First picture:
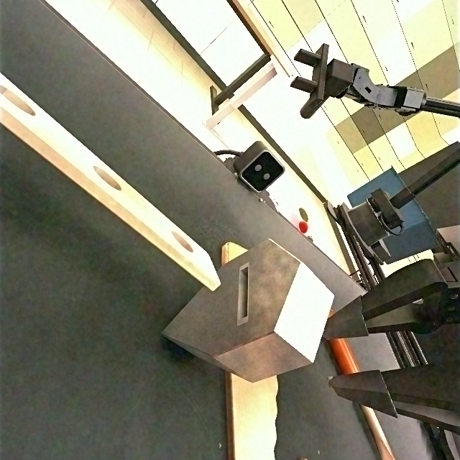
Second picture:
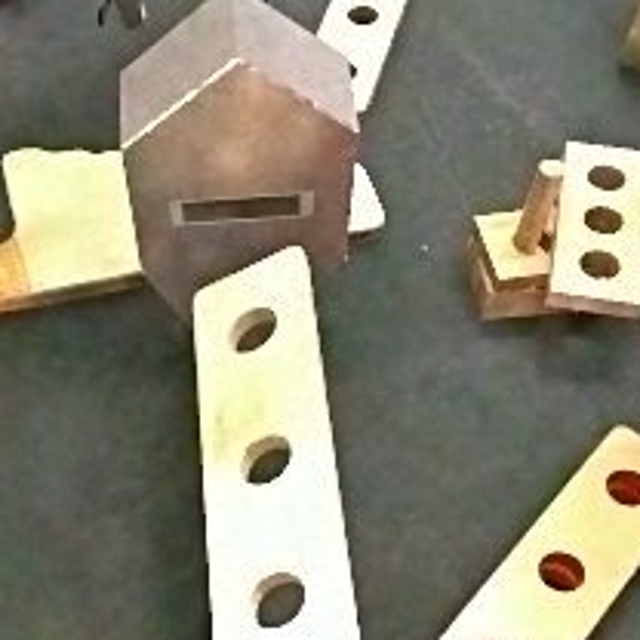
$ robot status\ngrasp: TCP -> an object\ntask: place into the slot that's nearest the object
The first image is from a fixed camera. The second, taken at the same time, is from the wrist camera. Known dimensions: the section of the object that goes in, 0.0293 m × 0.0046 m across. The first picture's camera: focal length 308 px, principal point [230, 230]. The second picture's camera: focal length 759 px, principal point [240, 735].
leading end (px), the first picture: [211, 271]
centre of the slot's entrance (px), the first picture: [243, 291]
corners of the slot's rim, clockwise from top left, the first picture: [240, 270], [248, 266], [247, 316], [237, 320]
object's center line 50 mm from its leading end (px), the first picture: [120, 196]
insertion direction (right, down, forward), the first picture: [0.65, 0.62, 0.44]
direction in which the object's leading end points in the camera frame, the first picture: [0.64, 0.62, 0.45]
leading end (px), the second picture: [248, 275]
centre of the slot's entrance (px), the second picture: [241, 209]
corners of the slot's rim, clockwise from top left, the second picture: [181, 202], [302, 194], [301, 215], [183, 223]
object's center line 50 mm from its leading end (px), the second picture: [264, 438]
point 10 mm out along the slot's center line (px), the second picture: [244, 237]
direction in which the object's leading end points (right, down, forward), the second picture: [-0.07, -0.93, 0.35]
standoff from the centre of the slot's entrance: 19.0 mm
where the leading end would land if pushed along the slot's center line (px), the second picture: [243, 221]
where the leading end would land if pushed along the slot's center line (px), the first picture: [238, 294]

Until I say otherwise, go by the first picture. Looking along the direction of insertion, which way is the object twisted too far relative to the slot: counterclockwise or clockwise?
counterclockwise

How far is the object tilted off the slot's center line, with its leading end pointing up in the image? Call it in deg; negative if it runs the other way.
0

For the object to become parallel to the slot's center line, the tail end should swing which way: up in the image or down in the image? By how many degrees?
0°

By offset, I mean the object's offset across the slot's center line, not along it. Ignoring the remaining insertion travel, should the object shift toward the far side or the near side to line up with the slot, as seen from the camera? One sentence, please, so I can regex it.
It should shift toward the near side.

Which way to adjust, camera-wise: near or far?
Near.
